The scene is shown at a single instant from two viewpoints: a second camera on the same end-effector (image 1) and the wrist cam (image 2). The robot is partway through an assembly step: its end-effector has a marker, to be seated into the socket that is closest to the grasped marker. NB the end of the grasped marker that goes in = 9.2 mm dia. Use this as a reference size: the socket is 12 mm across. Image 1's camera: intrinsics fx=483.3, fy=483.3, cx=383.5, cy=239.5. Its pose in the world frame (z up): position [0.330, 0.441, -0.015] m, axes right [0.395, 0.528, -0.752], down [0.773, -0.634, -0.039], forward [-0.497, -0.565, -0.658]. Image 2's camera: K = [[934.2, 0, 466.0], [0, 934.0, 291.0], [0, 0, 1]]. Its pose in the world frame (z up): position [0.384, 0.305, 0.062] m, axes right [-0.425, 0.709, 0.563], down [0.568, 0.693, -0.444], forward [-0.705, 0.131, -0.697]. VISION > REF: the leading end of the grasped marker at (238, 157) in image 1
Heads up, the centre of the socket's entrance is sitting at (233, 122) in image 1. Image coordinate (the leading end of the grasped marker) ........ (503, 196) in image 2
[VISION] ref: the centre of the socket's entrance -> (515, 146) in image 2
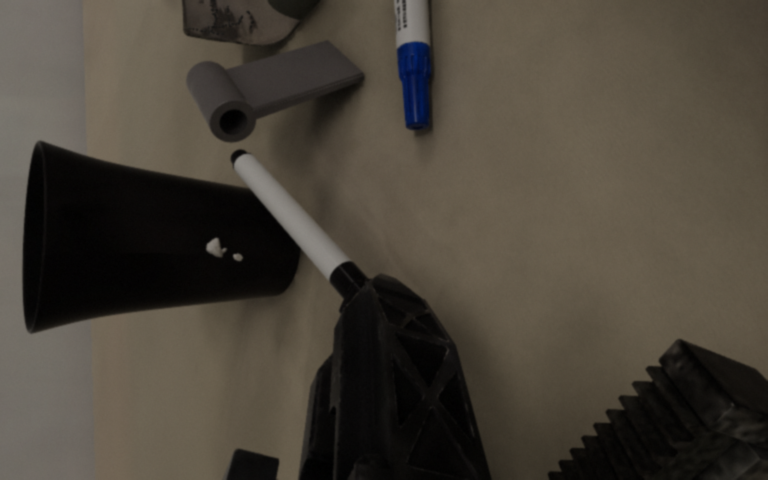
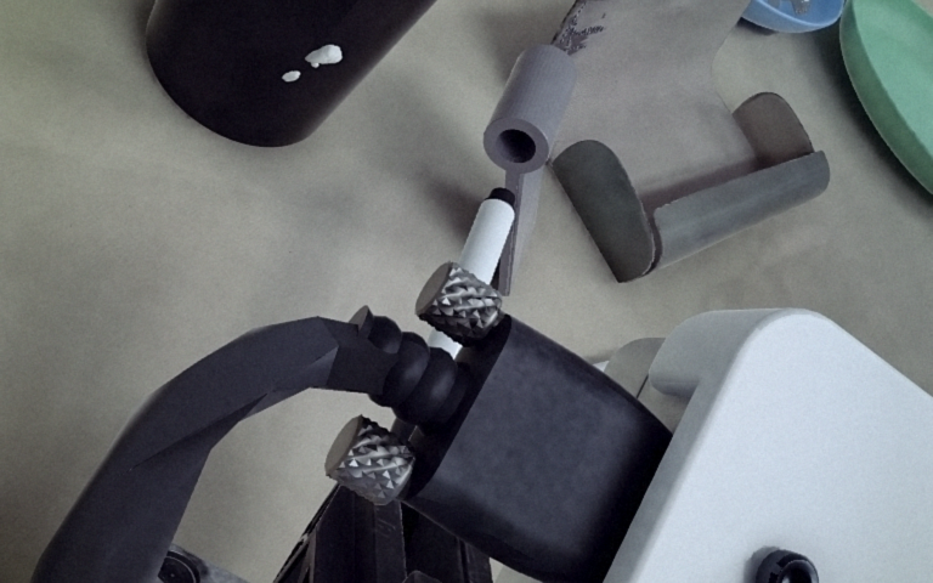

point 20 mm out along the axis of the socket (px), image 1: (248, 146)
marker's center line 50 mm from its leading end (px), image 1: (306, 232)
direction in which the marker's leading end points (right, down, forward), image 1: [-0.60, -0.59, 0.54]
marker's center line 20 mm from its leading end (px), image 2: (481, 253)
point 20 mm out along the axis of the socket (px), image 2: (498, 189)
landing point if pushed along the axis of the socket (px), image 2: (529, 131)
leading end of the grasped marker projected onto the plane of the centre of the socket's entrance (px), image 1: (217, 120)
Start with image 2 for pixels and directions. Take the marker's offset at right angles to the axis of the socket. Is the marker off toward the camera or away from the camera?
toward the camera
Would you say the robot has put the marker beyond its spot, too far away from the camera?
No
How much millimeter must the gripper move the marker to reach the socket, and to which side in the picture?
2 mm to the left
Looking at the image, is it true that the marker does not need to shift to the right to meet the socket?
Yes
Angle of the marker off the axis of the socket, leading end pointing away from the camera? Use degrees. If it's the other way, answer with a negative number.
-8
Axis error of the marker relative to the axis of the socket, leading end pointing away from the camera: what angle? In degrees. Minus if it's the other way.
-8
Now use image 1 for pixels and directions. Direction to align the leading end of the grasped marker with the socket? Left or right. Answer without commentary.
right
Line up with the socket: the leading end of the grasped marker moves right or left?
right
